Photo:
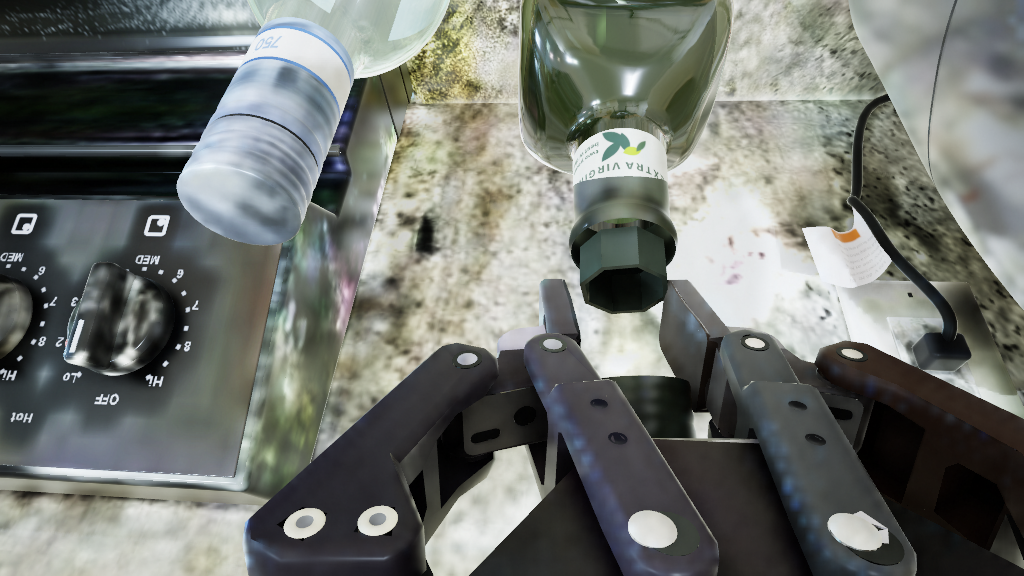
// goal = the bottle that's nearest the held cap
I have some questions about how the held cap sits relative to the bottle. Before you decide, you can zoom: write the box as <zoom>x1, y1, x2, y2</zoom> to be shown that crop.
<zoom>500, 220, 760, 480</zoom>
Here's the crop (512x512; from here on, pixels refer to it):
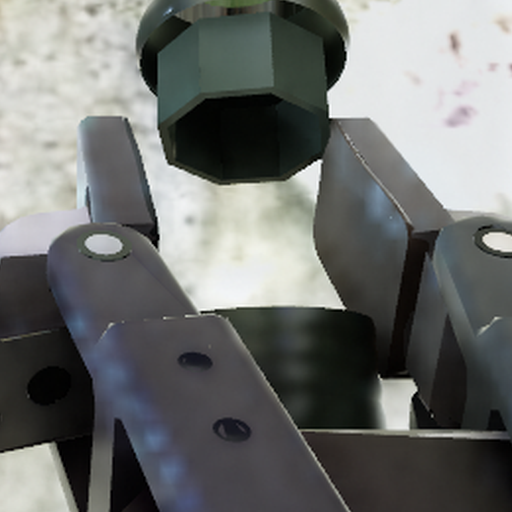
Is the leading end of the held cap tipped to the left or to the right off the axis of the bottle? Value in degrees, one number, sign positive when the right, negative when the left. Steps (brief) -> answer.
Leading end at (251, 329)
10 mm back along its center line: (257, 407)
If it were straight, that would be at (254, 402)
The difference has a component of 3.0 px to the right
At about 8.06 px/mm, that's 3.0 / 8.06 = 0.4 mm
Its back end leans asin(0.4 / 10) = 2° that way, so its leading end points to the left
=> -2
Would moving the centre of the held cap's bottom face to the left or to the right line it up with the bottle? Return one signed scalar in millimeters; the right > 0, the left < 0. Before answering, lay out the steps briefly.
Leading end at (251, 329), bottle at (244, 139)
Gap along the axis ≈ 29.8 mm
Pushed straight on, it lands at (243, 140)
Its miss has a component of 1.3 px to the left
Scale that way ≈ 7.03 px/mm
Offset = 1.3 / 7.03 = 0.2 mm
=> 0.2
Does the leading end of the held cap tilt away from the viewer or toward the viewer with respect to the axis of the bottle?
toward
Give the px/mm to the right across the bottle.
7.0
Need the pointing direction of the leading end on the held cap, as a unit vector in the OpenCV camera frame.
[-0.01, -0.94, 0.34]
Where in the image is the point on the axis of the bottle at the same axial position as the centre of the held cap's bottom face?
(252, 328)
